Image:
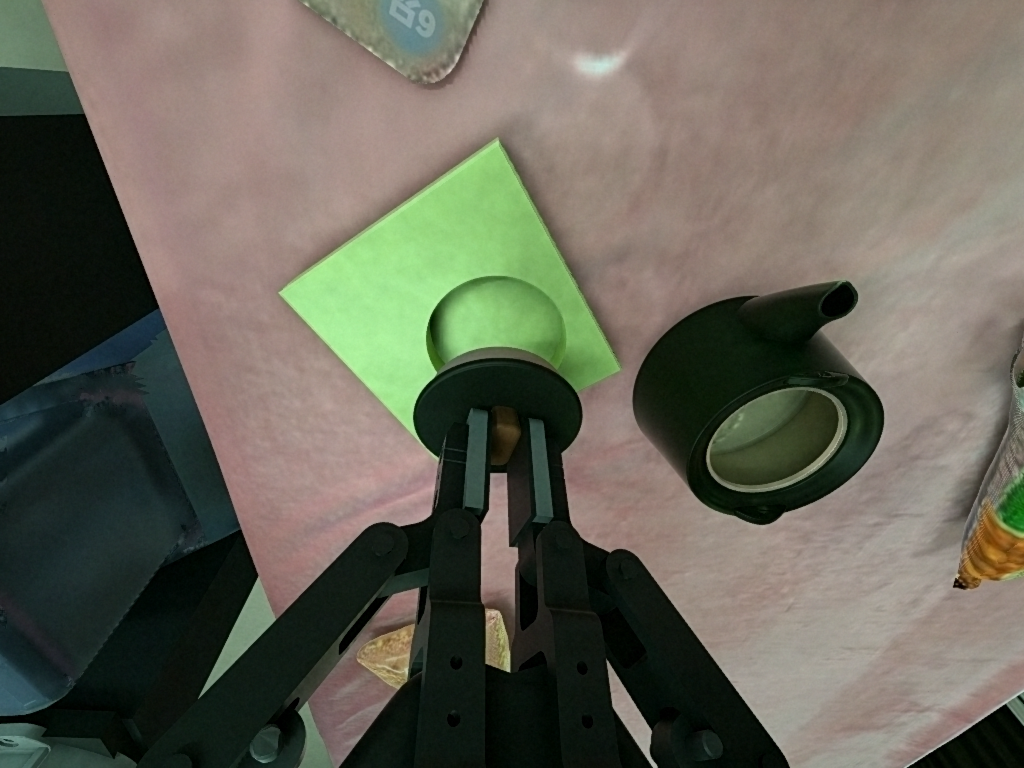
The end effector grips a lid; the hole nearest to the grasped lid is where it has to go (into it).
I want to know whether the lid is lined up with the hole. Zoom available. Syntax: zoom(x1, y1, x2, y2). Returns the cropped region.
zoom(380, 180, 680, 480)
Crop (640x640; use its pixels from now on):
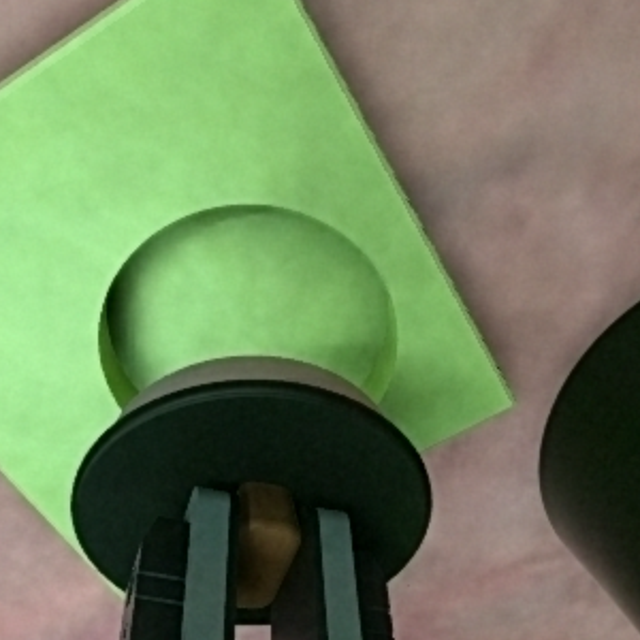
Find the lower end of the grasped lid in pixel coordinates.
[251, 464]
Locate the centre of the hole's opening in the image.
[249, 349]
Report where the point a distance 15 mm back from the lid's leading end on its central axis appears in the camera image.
[253, 529]
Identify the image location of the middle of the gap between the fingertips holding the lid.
[255, 567]
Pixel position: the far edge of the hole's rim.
[251, 472]
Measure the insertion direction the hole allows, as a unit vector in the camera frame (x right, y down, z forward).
[-0.04, -0.54, 0.84]
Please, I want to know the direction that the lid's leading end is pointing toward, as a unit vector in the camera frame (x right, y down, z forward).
[-0.03, -0.70, 0.72]
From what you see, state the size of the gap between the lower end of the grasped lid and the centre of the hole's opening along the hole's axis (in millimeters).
35.1
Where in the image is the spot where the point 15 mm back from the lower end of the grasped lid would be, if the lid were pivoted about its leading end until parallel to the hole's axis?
[253, 516]
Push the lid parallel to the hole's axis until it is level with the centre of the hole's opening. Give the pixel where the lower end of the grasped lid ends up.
[249, 370]
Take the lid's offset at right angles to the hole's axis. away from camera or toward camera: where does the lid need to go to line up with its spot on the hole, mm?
toward camera, 4.9 mm
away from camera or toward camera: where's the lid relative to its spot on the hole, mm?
away from camera, 4.9 mm
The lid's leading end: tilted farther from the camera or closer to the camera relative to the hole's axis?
closer
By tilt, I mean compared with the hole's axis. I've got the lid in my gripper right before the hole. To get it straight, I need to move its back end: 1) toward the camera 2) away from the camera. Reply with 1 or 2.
1
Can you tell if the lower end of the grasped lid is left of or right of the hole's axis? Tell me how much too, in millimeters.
0.0 mm
